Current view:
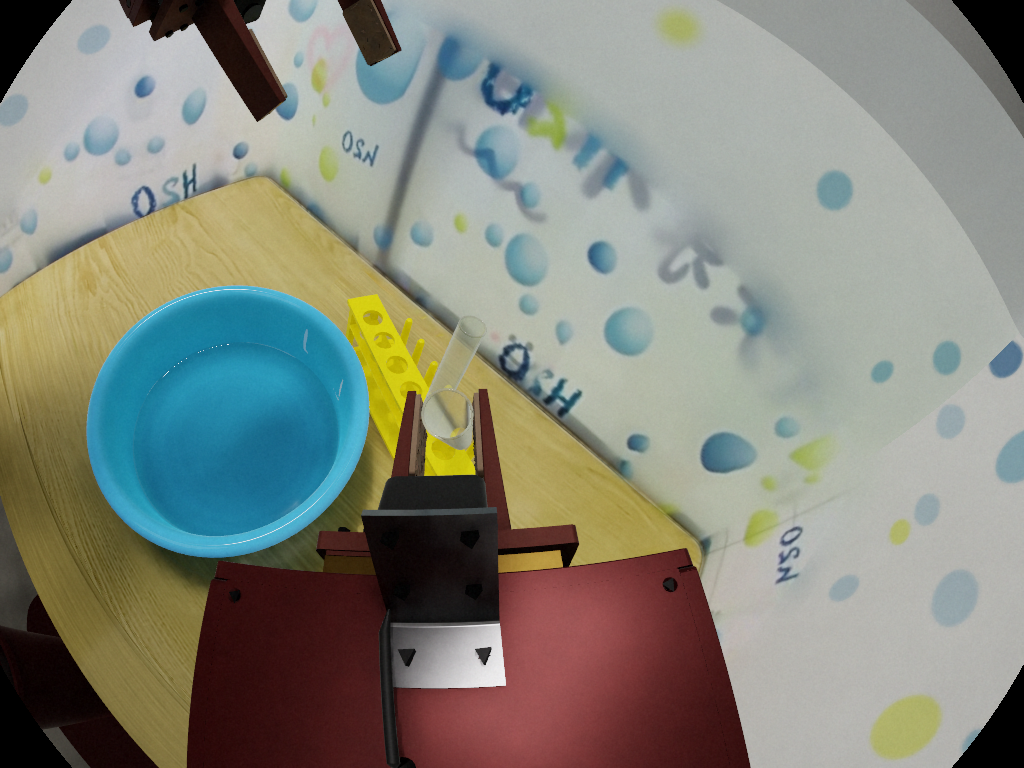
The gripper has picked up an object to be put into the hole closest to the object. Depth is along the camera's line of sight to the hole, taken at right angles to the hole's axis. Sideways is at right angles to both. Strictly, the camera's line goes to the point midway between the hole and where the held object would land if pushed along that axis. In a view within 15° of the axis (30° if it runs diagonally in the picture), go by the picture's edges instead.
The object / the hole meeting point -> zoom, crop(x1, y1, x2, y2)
crop(400, 360, 520, 480)
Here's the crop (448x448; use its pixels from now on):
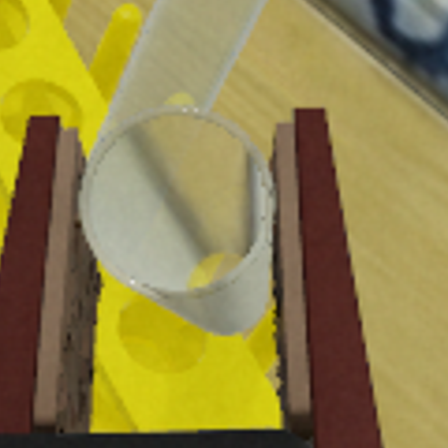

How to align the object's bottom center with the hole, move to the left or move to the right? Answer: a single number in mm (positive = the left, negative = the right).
8

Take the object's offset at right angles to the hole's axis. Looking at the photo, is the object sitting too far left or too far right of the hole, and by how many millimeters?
Too far right, 8 mm

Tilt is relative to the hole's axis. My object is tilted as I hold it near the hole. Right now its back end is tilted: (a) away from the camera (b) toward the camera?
b

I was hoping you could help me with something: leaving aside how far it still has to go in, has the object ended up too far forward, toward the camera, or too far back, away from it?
back

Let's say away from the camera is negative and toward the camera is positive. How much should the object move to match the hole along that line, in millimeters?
+12 mm

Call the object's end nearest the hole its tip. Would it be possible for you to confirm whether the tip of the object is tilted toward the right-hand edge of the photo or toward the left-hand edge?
It is tilted toward the right-hand edge.

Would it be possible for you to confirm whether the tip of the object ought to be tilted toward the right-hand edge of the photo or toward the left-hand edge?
It ought to be tilted toward the left-hand edge.
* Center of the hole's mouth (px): [162, 332]
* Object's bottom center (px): [225, 294]
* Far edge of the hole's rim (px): [183, 298]
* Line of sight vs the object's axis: 3 deg
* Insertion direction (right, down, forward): [-0.40, 0.57, 0.72]
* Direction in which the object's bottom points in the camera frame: [-0.10, 0.18, 0.98]
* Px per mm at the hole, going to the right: 4.3
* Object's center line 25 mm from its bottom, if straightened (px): [259, 241]
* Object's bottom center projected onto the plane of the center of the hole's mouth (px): [213, 313]
